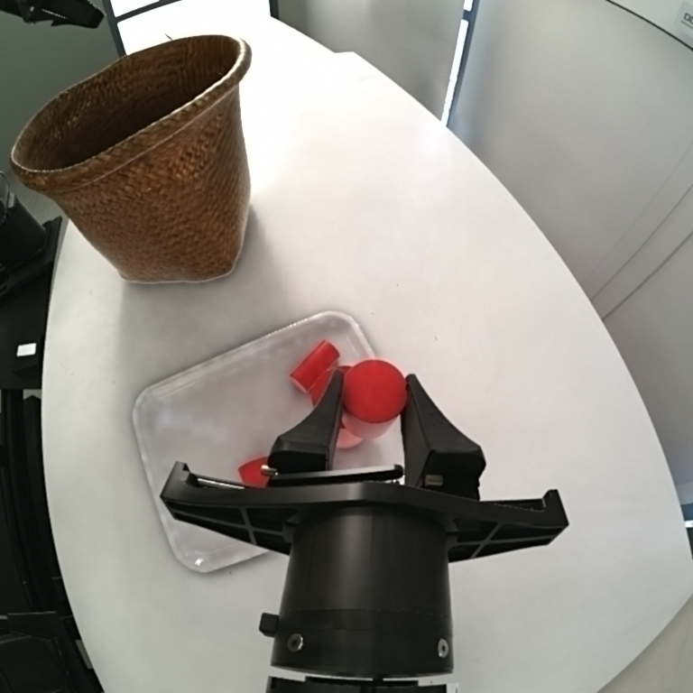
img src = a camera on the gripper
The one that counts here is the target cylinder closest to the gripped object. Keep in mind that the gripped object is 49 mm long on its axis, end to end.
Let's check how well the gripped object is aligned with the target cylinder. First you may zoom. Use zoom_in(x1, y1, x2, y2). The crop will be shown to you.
zoom_in(280, 310, 460, 490)
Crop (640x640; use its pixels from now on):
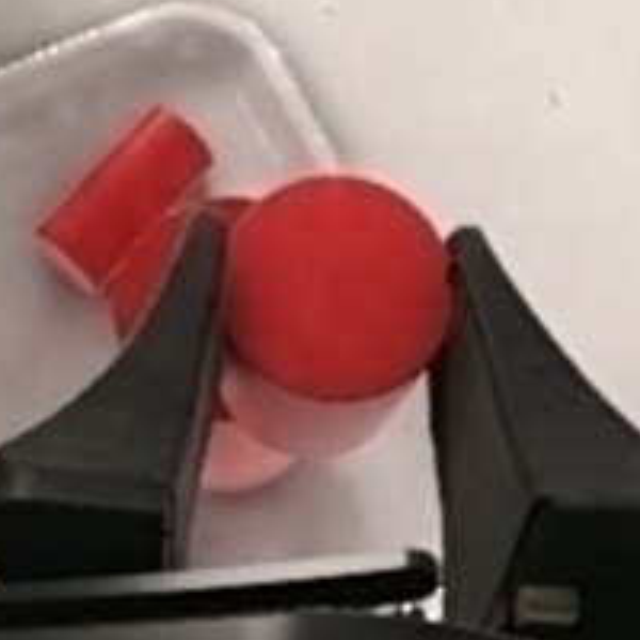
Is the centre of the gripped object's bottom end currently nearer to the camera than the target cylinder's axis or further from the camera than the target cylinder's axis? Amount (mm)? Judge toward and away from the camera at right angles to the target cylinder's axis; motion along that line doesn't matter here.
Nearer, 10.1 mm
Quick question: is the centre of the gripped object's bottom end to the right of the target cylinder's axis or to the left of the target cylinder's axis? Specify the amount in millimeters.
Right, 16.8 mm
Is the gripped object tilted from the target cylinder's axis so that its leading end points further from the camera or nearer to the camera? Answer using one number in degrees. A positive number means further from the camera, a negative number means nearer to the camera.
0
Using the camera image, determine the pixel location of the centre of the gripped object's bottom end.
x=312, y=365
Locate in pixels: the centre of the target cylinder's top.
x=230, y=305
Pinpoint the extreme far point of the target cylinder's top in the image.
x=250, y=196
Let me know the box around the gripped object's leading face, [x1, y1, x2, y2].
[217, 275, 406, 459]
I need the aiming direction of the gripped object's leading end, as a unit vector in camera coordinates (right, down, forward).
[-0.02, 0.42, 0.91]
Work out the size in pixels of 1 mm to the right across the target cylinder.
5.3
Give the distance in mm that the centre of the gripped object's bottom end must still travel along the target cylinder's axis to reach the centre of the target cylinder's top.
4.5 mm
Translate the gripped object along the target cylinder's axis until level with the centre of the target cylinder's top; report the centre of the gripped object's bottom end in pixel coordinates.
x=310, y=371
